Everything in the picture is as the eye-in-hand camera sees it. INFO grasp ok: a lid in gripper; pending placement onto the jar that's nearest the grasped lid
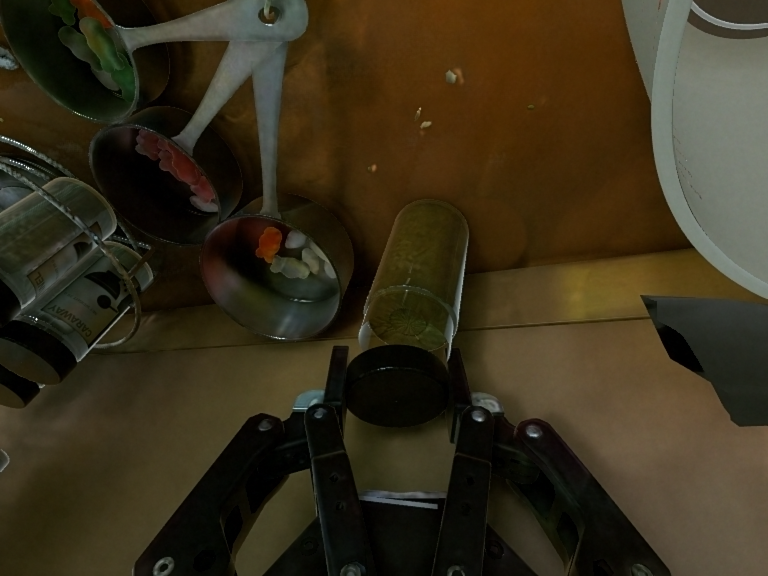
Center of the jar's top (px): (408, 324)
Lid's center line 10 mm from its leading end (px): (396, 396)
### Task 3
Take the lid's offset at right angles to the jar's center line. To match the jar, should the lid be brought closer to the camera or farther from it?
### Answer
Closer
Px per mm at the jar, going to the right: 2.2
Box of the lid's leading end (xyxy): [345, 343, 447, 404]
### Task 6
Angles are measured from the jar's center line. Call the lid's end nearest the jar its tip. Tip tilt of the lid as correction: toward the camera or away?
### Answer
As correction, the tip should be tilted 2.3° toward the camera.
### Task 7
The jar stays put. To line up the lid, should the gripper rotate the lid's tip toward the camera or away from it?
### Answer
Rotate the tip 2.3° toward the camera.
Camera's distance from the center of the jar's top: 19.1 cm
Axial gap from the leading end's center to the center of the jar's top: 19.1 mm
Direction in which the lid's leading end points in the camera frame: [0.01, -0.67, 0.74]
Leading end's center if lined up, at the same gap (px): (400, 357)
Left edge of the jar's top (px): (368, 314)
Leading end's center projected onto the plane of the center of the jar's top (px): (404, 344)
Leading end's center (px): (396, 376)
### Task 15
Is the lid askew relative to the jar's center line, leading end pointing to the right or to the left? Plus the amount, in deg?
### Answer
Left, 11.6 degrees
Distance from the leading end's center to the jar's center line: 14.2 mm
